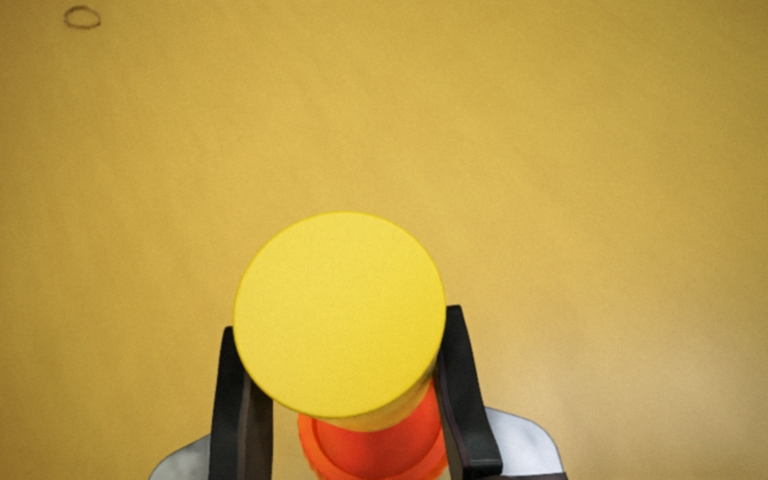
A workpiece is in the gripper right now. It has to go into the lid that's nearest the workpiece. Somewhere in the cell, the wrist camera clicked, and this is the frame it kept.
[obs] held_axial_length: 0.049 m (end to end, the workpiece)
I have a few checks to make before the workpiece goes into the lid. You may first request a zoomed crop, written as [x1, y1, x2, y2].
[180, 100, 560, 480]
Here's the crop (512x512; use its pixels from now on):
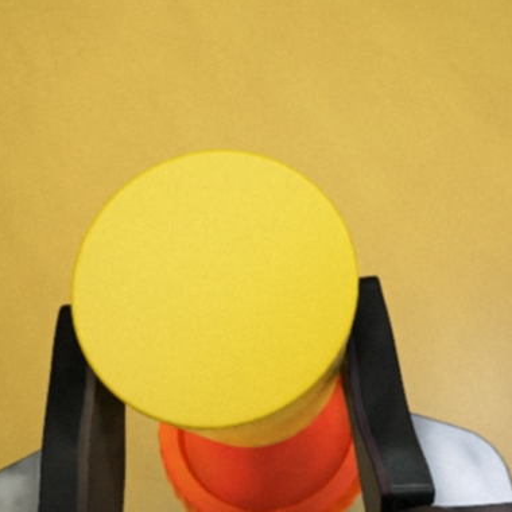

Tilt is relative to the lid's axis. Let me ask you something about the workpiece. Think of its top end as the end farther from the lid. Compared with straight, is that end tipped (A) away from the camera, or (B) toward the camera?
B

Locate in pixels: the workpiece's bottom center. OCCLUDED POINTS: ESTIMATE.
(251, 355)

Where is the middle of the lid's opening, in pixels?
(264, 418)

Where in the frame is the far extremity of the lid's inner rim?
(238, 343)

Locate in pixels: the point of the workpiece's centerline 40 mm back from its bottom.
(221, 297)

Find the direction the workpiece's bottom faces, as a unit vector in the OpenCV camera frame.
[0.09, 0.39, 0.92]

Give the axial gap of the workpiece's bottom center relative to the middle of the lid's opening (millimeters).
32.0 mm

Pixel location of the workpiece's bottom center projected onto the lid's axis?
(242, 356)

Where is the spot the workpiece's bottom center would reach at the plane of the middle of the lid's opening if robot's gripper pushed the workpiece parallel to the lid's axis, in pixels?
(271, 417)
